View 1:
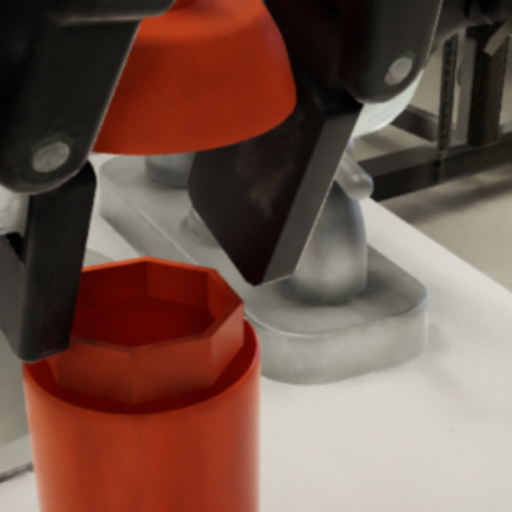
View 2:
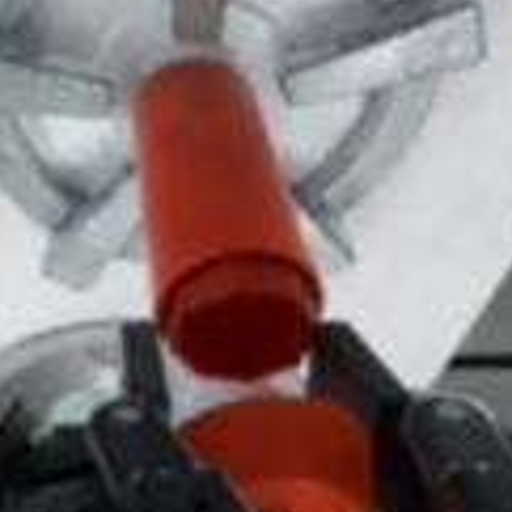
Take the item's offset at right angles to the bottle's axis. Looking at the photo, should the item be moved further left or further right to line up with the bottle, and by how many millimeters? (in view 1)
Further left, 3.8 mm
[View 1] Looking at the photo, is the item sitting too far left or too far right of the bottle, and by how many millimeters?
Too far right, 3.8 mm
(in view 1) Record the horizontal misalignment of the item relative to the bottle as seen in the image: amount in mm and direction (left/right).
3.8 mm right
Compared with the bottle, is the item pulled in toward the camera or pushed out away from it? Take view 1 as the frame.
Pulled in
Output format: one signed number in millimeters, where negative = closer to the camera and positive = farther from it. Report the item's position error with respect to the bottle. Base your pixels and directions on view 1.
-3.9
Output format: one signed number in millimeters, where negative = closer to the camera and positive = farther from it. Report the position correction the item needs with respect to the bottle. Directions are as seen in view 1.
3.9
